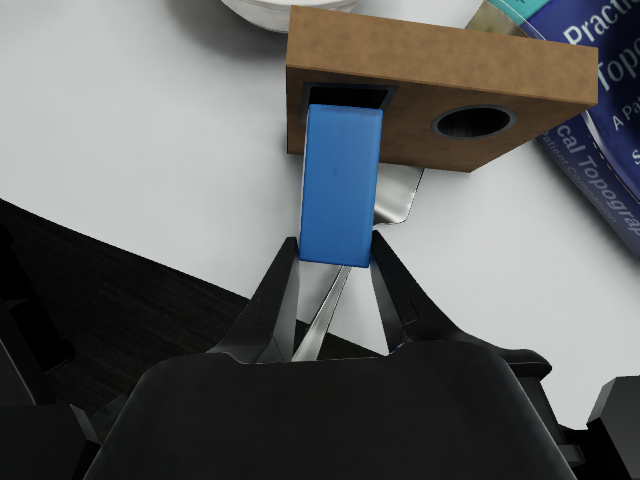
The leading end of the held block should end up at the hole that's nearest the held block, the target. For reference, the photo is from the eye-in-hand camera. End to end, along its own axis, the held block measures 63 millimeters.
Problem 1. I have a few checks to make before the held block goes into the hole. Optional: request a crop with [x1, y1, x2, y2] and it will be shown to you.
[230, 0, 530, 300]
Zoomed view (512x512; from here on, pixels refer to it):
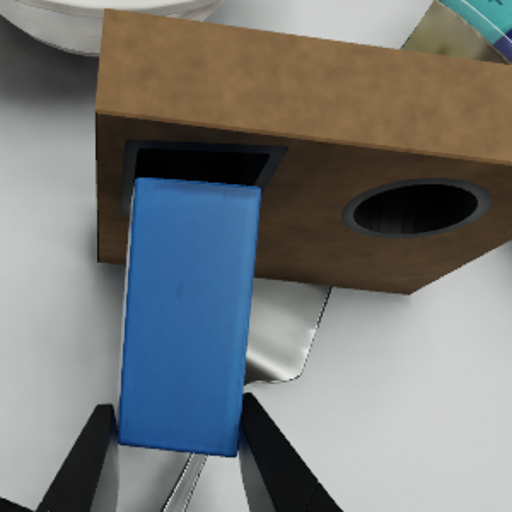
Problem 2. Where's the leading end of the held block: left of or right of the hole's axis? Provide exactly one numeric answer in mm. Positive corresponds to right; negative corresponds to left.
-0.7
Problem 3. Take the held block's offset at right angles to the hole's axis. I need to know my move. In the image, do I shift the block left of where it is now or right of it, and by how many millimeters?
Right of it, 0.7 mm
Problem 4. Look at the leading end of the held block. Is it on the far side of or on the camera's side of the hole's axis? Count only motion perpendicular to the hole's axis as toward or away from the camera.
camera's side
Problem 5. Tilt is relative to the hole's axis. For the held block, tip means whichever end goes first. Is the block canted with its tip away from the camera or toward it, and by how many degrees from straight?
Tip toward the camera, 11°
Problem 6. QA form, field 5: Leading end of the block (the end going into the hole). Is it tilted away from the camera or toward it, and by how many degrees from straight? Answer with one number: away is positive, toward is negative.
-11°
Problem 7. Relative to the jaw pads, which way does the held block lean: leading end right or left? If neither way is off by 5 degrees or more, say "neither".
right
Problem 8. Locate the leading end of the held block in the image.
(188, 196)
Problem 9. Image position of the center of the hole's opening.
(192, 185)
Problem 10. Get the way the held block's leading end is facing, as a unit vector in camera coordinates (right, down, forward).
[0.08, -0.99, -0.11]
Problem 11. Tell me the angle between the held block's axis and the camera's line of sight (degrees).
76 degrees
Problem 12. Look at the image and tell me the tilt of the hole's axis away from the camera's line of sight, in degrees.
64 degrees
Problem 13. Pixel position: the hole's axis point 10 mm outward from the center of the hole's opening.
(189, 222)
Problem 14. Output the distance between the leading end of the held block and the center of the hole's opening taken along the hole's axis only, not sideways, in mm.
4.4 mm
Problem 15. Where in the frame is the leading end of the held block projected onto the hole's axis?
(191, 201)
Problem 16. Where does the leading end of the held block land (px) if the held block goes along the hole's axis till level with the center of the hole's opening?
(190, 180)
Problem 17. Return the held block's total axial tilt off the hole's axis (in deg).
11 degrees
